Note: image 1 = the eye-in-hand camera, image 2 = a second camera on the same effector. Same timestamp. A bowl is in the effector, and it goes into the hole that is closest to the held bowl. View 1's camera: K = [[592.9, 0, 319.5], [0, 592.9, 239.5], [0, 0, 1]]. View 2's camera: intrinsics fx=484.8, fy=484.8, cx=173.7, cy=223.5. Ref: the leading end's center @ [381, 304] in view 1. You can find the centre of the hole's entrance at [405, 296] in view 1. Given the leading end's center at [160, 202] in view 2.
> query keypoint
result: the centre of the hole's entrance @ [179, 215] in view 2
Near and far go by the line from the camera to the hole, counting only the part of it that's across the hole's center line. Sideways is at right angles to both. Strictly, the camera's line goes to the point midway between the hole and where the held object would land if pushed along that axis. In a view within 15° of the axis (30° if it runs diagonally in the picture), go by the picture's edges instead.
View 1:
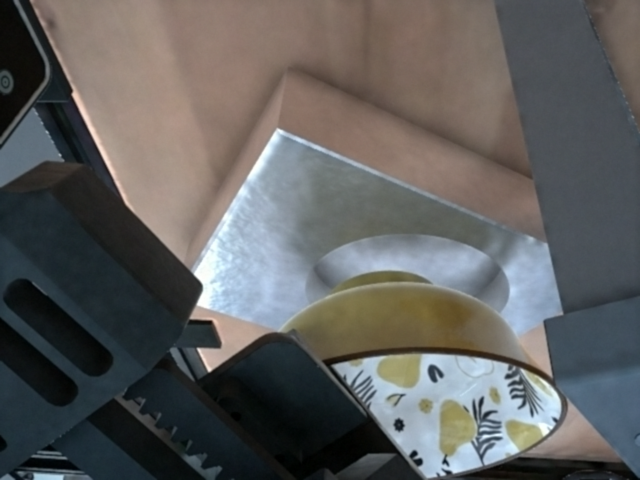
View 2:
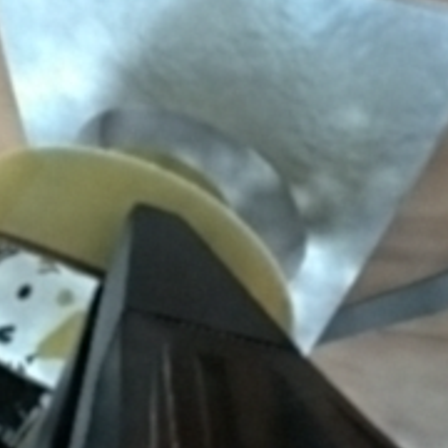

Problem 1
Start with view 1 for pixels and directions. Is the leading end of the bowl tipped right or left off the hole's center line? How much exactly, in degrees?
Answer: left, 7 degrees
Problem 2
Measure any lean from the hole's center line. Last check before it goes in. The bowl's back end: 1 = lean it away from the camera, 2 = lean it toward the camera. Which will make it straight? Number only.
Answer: 1
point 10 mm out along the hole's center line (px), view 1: [405, 316]
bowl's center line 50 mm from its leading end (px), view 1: [395, 416]
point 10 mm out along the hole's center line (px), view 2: [166, 236]
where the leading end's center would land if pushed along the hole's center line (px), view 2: [166, 193]
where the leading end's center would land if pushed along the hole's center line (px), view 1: [381, 295]
